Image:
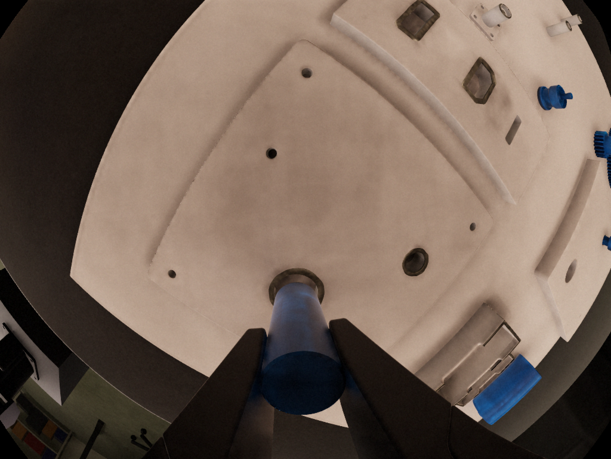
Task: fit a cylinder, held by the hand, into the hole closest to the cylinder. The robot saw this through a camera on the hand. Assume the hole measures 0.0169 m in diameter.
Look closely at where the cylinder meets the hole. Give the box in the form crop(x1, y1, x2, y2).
crop(220, 219, 460, 459)
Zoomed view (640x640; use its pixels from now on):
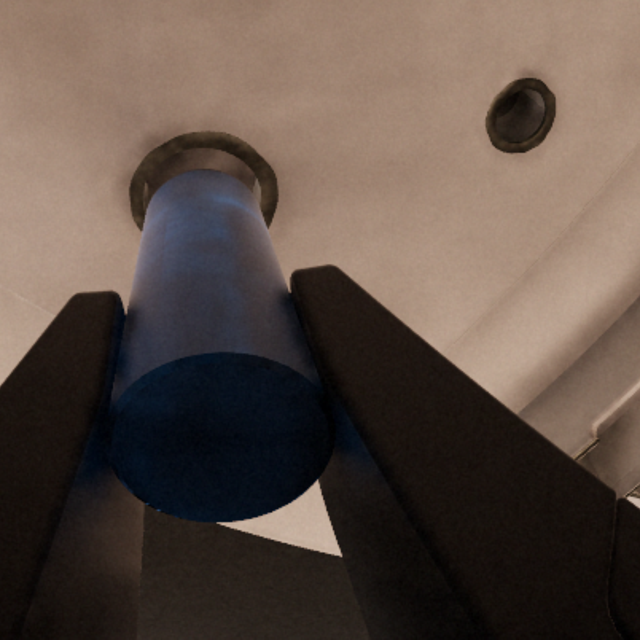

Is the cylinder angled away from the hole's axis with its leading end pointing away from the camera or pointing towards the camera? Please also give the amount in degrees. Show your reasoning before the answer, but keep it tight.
If it were straight, the cylinder would be seen about 33° from end-on
It's seen about 19° from end-on
Its tail end leans 33 - 19 = 14° towards the camera, so its leading end points away from the camera
=> Away, 14 degrees

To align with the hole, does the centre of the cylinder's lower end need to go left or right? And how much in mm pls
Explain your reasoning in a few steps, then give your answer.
Leading end at (203, 223), hole at (202, 200)
Gap along the axis ≈ 6.0 mm
Pushed straight in, it lands at (202, 201)
Its miss has a component of 0.3 px right
Scale that way ≈ 6.93 px/mm
Offset = 0.3 / 6.93 = 0.0 mm
=> 0.0 mm

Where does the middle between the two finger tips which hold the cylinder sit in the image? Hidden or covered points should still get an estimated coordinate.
(200, 322)

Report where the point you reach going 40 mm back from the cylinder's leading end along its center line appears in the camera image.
(216, 383)

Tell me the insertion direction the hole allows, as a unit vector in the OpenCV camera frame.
[-0.06, -0.28, 0.96]

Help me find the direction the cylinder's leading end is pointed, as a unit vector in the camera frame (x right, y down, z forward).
[-0.06, -0.04, 1.00]
